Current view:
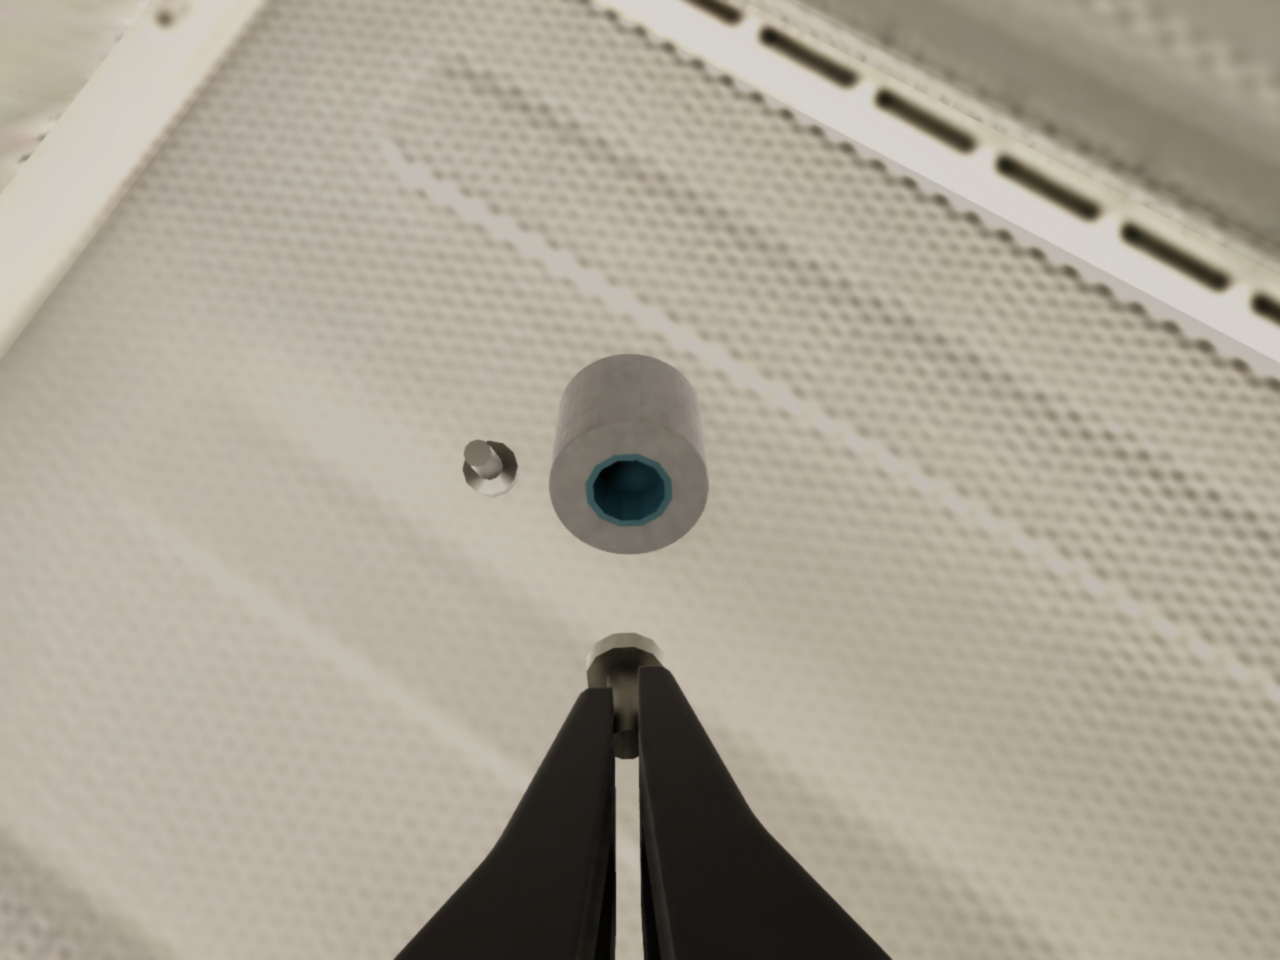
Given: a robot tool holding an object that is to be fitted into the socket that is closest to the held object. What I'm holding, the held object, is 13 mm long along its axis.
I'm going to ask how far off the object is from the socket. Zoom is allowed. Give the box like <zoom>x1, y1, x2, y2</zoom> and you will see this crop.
<zoom>410, 290, 880, 760</zoom>
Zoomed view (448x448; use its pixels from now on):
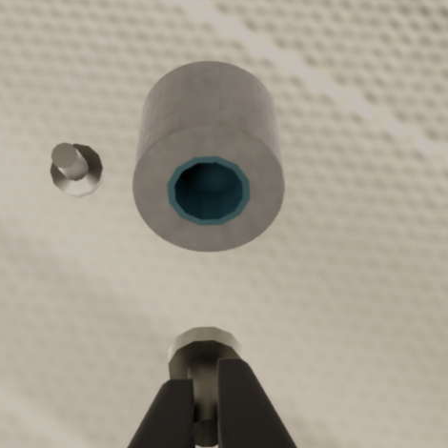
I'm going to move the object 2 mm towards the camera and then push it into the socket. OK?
Yes. It's already straight, so go ahead.
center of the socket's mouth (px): [208, 191]
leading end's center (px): [205, 355]
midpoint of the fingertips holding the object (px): [206, 408]
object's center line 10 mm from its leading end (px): [206, 414]
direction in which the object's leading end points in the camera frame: [-0.02, -0.52, 0.85]
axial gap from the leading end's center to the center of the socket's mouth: 33 mm
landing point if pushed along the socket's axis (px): [207, 205]
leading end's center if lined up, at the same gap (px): [207, 339]
